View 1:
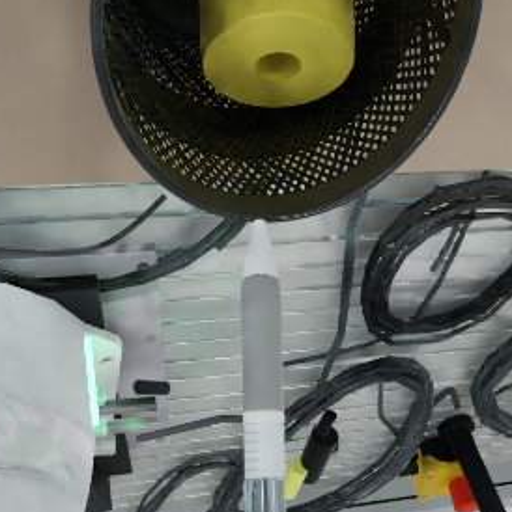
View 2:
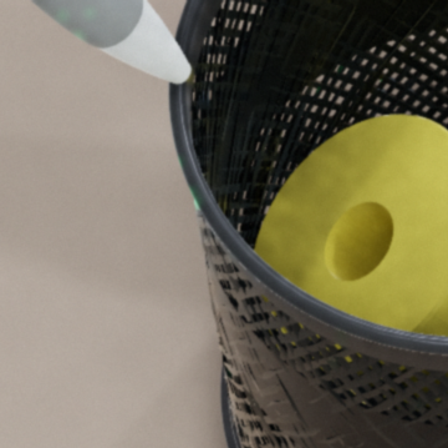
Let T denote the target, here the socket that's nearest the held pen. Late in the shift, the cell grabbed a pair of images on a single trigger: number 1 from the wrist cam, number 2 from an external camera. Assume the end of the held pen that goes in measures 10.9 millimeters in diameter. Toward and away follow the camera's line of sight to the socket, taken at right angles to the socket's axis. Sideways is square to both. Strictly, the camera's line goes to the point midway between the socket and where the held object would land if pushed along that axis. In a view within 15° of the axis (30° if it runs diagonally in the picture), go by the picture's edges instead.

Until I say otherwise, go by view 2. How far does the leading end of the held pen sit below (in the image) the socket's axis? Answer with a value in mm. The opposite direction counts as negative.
-5.4

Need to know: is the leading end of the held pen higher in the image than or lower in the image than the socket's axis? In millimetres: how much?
Higher, 5.4 mm

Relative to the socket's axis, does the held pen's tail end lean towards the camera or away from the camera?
Towards

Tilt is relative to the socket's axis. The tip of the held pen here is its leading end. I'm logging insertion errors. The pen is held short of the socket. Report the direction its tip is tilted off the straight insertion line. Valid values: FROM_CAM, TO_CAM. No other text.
FROM_CAM

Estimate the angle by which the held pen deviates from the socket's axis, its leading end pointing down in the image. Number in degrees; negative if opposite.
4

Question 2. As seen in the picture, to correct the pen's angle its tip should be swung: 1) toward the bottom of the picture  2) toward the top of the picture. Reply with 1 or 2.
2

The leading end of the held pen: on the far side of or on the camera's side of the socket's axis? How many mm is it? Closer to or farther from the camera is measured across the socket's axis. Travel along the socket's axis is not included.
Far side, 4.1 mm

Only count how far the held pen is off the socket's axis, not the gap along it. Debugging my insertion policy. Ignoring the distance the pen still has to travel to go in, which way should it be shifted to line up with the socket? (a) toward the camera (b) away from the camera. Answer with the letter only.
a
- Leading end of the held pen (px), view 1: (259, 221)
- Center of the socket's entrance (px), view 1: (278, 66)
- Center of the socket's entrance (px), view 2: (358, 241)
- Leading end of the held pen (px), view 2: (181, 73)
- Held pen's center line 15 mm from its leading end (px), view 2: (117, 19)
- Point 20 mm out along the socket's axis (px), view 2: (272, 183)
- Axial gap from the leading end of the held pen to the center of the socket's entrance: 41.1 mm
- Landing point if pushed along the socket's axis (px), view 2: (363, 198)
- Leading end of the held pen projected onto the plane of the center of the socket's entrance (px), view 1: (254, 61)
